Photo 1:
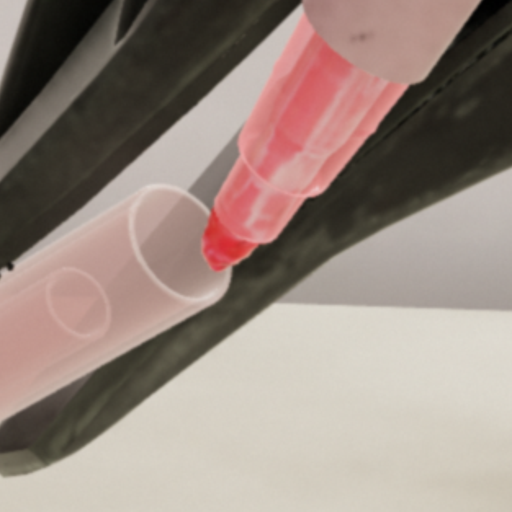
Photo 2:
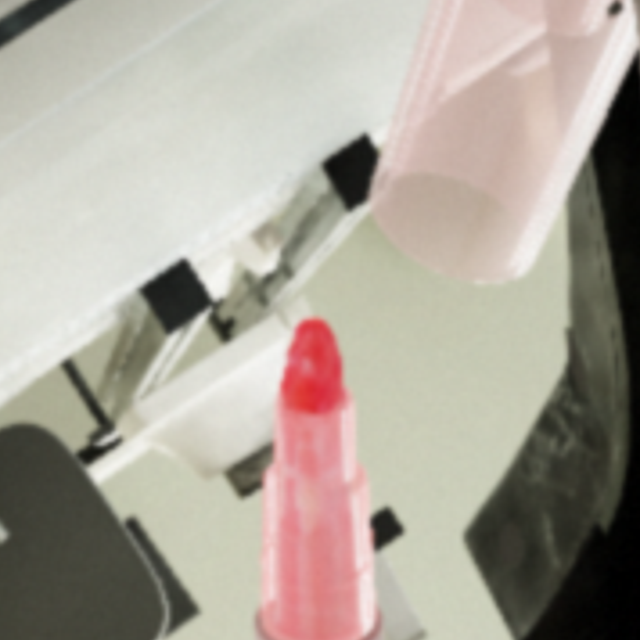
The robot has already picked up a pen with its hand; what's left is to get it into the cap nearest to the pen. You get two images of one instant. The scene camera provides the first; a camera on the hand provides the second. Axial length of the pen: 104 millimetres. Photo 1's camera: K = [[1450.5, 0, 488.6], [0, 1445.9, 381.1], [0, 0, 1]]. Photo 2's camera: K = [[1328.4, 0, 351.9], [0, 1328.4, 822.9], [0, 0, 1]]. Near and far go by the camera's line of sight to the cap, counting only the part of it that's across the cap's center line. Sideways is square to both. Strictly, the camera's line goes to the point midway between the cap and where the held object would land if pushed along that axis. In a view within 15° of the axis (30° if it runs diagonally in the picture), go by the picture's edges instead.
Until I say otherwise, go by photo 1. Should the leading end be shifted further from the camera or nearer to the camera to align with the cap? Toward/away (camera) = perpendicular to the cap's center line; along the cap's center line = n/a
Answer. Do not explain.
further
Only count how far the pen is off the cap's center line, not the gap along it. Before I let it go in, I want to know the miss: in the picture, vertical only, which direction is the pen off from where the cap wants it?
Down
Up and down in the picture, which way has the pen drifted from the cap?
Down
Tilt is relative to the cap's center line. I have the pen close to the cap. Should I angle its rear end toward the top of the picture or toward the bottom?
Bottom
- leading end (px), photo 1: [210, 265]
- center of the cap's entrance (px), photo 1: [181, 244]
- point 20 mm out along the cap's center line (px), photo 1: [331, 157]
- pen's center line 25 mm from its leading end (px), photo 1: [353, 46]
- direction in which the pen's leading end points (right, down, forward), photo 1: [-0.55, 0.64, 0.54]
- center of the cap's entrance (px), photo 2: [454, 222]
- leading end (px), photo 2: [314, 318]
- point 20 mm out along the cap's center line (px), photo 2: [370, 433]
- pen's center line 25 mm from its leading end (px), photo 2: [319, 606]
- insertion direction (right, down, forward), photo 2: [0.28, -0.50, -0.82]
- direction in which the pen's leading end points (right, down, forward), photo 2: [0.00, -0.73, -0.69]
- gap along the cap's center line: 8.5 mm
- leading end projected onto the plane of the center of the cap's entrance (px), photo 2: [347, 216]
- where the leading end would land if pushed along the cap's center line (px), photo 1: [148, 300]
